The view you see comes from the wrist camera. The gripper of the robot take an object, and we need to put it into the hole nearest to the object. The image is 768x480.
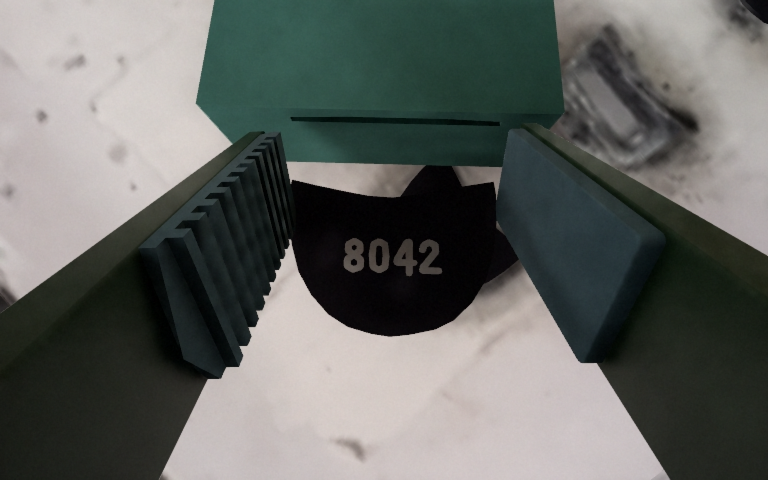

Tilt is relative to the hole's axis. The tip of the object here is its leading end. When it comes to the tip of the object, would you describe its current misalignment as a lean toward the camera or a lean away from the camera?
Toward

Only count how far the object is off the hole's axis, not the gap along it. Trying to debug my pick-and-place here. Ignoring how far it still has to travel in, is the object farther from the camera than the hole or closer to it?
Farther

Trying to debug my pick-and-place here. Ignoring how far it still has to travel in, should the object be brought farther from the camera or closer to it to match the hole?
Closer

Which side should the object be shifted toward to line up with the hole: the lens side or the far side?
the lens side
